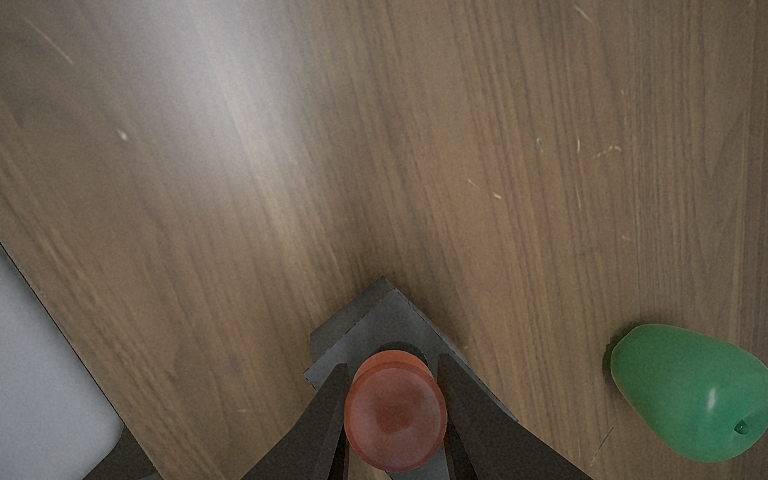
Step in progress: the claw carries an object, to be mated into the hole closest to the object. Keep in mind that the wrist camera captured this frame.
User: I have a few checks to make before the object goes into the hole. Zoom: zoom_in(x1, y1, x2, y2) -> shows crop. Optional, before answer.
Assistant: zoom_in(320, 300, 480, 460)
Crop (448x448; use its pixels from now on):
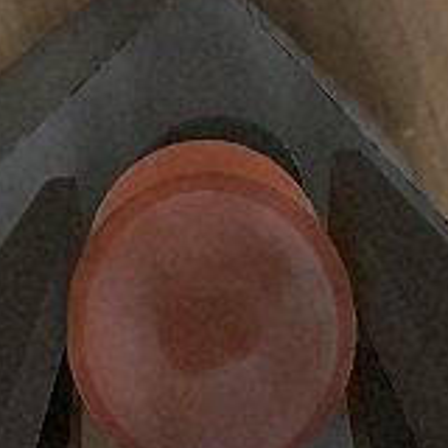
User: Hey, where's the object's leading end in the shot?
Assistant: [206, 264]
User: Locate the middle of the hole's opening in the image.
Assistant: [217, 216]
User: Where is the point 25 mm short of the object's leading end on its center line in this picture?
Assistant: [210, 326]
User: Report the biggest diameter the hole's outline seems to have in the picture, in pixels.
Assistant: 206 px
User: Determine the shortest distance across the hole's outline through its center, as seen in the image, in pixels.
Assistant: 195 px
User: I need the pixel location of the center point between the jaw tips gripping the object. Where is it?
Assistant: [203, 210]
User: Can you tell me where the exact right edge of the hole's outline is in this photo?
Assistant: [315, 216]
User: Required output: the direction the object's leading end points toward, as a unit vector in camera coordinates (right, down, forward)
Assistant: [0.01, 0.18, 0.98]
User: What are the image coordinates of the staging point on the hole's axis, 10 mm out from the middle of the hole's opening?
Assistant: [220, 228]
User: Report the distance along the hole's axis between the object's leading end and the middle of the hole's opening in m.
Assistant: Unclear when looking along the axis: probably 0.032 to 0.049 m. A side view would settle it.
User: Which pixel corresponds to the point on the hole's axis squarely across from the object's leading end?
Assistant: [229, 263]
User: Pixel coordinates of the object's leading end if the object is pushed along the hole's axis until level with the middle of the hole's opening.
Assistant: [199, 217]
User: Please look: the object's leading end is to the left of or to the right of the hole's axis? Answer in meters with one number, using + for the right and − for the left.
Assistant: -0.003
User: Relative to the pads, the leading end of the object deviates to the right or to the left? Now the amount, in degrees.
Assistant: 0°
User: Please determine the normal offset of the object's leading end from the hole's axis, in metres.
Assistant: 0.003 m
